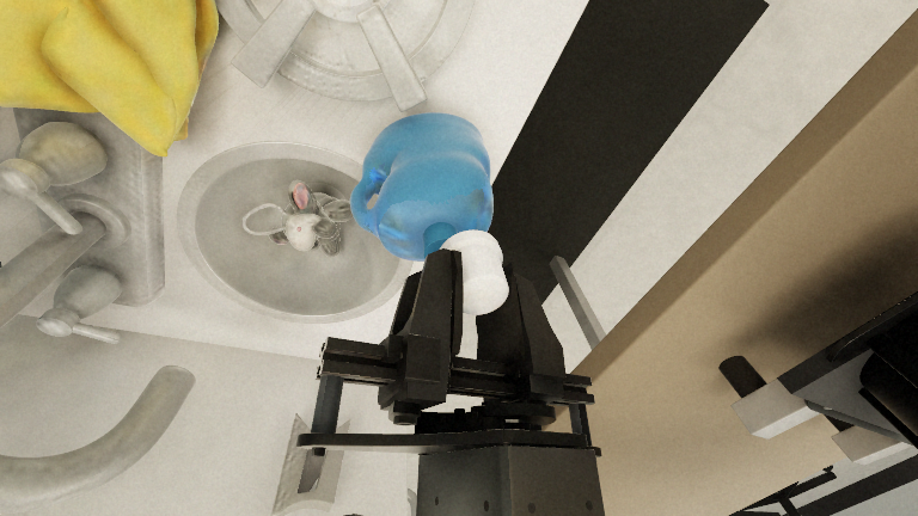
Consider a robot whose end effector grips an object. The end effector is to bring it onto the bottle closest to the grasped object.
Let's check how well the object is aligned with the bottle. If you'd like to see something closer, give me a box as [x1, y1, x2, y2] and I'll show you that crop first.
[400, 170, 550, 320]
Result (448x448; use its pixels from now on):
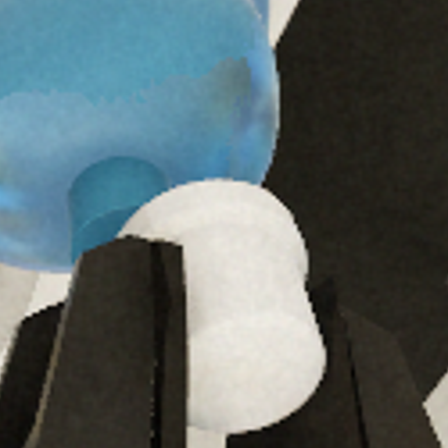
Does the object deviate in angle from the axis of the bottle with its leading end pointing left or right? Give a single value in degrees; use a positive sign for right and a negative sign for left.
-3.7
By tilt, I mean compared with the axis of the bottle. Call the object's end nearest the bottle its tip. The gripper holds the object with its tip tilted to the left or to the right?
The tip is tilted to the left.
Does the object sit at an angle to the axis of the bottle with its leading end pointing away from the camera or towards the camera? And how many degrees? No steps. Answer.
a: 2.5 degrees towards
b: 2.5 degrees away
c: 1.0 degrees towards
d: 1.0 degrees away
a
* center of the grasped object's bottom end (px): [203, 255]
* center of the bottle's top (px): [128, 253]
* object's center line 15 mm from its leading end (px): [229, 331]
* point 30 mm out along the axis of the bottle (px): [151, 412]
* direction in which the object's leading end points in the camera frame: [-0.19, -0.63, 0.75]
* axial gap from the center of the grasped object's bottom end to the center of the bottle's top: 2 mm
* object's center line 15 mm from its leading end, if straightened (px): [221, 329]
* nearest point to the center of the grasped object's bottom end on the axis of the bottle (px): [129, 264]
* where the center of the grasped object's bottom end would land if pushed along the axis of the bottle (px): [201, 244]
